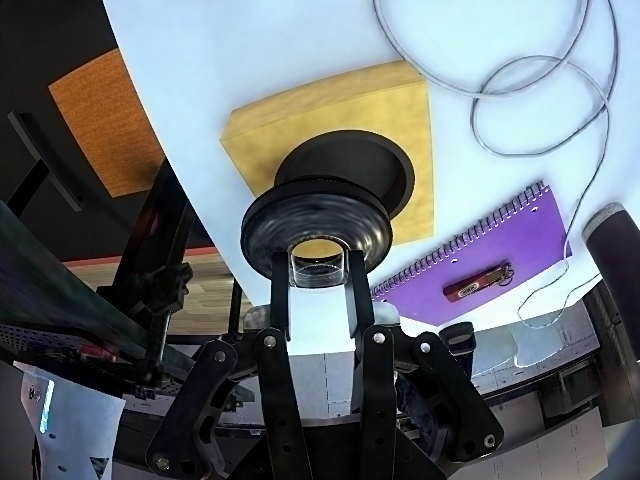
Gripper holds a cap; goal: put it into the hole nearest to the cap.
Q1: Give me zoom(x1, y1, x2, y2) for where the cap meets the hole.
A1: zoom(170, 10, 510, 350)
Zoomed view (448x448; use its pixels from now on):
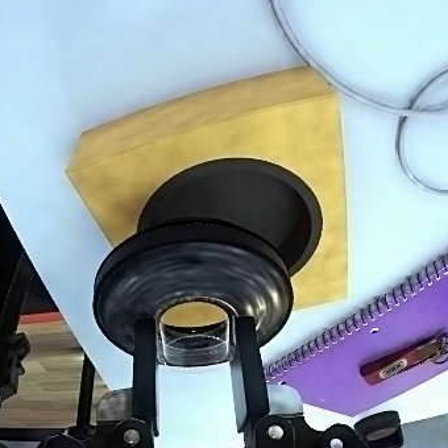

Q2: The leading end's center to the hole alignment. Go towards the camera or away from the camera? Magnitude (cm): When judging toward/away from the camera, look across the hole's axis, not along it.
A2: 0.7 cm away

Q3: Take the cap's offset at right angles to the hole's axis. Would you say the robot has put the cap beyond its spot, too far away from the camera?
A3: No

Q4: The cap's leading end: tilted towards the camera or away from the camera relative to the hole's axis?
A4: away
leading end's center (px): (192, 285)
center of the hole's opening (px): (231, 239)
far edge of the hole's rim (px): (234, 292)
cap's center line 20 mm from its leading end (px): (194, 325)
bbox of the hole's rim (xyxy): [148, 169, 311, 292]
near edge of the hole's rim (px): (226, 169)
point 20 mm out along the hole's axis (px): (236, 270)
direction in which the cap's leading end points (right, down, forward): [-0.05, -0.76, 0.64]
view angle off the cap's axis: 47°
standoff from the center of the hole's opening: 3.2 cm
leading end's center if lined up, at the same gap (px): (239, 291)
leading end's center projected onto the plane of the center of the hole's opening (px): (189, 233)
